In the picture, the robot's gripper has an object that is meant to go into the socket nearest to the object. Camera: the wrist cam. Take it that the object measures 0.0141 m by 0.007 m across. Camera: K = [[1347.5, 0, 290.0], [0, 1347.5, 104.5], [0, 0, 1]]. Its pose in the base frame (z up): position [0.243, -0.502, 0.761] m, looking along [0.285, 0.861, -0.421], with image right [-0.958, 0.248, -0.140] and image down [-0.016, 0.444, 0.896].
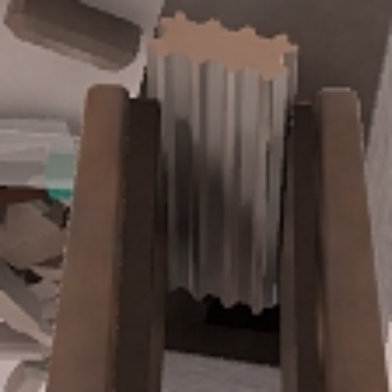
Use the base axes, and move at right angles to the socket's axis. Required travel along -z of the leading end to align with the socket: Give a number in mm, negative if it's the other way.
0.5
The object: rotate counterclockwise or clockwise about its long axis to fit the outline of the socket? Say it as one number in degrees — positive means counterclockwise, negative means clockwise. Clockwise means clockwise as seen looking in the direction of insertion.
2
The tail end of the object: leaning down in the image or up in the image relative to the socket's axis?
Up
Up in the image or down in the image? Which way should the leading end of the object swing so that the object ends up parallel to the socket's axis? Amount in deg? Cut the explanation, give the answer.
20° up
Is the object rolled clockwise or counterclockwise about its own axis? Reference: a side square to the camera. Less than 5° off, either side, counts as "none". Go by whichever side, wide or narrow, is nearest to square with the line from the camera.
Clockwise
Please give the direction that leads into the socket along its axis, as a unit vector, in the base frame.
[0.07, 1.00, 0.00]
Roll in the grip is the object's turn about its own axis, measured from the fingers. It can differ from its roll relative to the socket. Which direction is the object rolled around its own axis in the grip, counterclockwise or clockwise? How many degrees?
17° clockwise
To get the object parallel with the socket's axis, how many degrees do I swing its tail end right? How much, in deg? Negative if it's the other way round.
-12
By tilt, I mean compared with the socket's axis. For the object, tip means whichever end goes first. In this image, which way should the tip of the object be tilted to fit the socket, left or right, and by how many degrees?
Right, 12 degrees
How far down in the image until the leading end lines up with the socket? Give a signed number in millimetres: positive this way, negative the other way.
-0.5
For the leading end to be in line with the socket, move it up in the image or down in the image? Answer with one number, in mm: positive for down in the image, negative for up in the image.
-0.5
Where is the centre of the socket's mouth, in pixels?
(227, 285)
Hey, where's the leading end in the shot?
(219, 279)
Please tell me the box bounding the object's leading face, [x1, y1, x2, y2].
[152, 243, 286, 317]
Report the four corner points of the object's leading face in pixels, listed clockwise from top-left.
(171, 243), (286, 271), (270, 317), (152, 288)
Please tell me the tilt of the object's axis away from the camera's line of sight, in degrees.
39
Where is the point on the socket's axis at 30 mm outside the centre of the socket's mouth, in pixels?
(159, 186)
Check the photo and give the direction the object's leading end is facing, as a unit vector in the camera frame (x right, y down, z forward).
[-0.04, 0.72, 0.69]
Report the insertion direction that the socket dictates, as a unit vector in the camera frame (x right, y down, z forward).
[0.18, 0.44, 0.88]
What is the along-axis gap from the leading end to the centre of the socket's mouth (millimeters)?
3.3
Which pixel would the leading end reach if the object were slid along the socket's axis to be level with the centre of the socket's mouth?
(226, 288)
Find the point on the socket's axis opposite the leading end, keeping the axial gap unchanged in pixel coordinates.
(221, 276)
